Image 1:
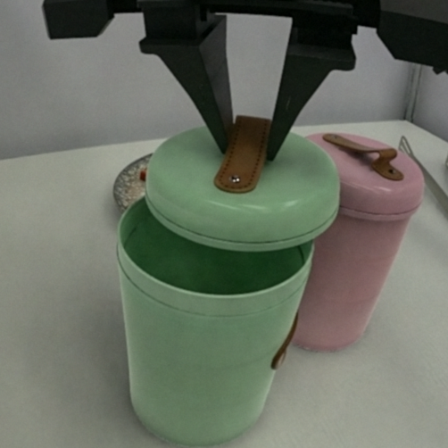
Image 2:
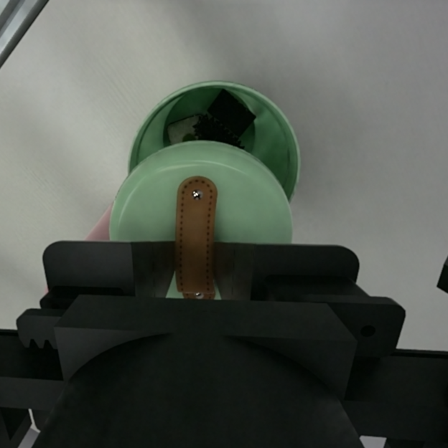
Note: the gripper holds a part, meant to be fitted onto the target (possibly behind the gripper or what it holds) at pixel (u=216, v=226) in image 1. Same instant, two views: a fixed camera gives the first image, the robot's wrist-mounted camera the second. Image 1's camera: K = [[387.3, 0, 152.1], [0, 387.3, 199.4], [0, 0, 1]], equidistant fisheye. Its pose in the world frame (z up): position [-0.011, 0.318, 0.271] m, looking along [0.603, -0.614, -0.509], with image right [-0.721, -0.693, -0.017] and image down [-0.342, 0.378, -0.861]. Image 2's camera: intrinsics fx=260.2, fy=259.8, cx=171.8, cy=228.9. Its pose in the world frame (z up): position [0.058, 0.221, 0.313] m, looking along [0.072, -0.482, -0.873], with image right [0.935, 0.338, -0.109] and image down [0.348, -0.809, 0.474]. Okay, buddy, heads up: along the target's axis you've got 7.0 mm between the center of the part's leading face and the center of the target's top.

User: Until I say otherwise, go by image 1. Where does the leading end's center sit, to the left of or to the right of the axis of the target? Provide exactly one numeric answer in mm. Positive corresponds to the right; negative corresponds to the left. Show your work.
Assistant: Leading end at (242, 188), target at (216, 226)
Gap along the axis ≈ 7.0 mm
Pushed straight on, it lands at (241, 199)
Its miss has a component of 21.7 px to the right
Scale that way ≈ 1.79 px/mm
Offset = 21.7 / 1.79 = 12.1 mm
Answer: 12.1
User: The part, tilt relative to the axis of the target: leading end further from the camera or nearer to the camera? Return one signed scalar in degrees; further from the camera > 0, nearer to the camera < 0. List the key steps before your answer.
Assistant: If it were straight, the part would be seen about 62° from end-on
It's seen about 59° from end-on
Its back end leans 62 - 59 = 3° nearer to the camera, so its leading end points further from the camera
Answer: 3
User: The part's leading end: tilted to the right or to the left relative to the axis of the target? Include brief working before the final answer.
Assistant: Leading end at (242, 188)
30 mm back along its center line: (245, 141)
If it were straight, that would be at (247, 140)
The difference has a component of 1.8 px to the left
At about 1.83 px/mm, that's 1.8 / 1.83 = 1.0 mm
Its back end leans asin(1.0 / 30) = 2° that way, so its leading end points to the right
Answer: Right
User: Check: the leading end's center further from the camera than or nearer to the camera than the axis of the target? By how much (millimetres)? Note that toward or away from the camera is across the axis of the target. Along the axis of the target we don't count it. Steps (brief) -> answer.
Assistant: Image 1: leading end at (242, 188), target at (216, 226)
Image 2: leading end at (198, 230), target at (210, 179)
Let g be the gap along the axis, d the offset away from image 1's camera, and s the offset to the right in image 1
s ≈ 12.1 mm
In image 1 it looks 23.0 mm out along the axis: 0.83 g + 0.56 d - 0.02 s = 23.0
In image 2 it looks 32.4 mm out along the axis: 0.3 g + 0.95 d + 0.06 s = 32.4
Solving: g = 7.0 mm, d = 31.1 mm
Answer: Further, 31.1 mm
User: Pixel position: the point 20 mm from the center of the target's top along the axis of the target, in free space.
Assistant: (219, 193)
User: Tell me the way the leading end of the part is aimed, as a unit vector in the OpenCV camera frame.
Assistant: [0.06, 0.84, 0.54]
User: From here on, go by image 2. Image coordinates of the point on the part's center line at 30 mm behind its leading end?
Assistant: (198, 255)
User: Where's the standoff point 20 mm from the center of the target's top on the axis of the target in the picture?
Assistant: (211, 190)
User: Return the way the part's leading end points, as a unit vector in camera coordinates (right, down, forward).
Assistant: [0.09, -0.43, 0.90]
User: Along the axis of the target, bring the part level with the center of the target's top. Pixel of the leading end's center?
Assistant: (198, 225)
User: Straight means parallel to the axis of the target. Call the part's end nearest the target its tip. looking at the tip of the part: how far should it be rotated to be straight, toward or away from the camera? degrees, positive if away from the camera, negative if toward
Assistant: -3°
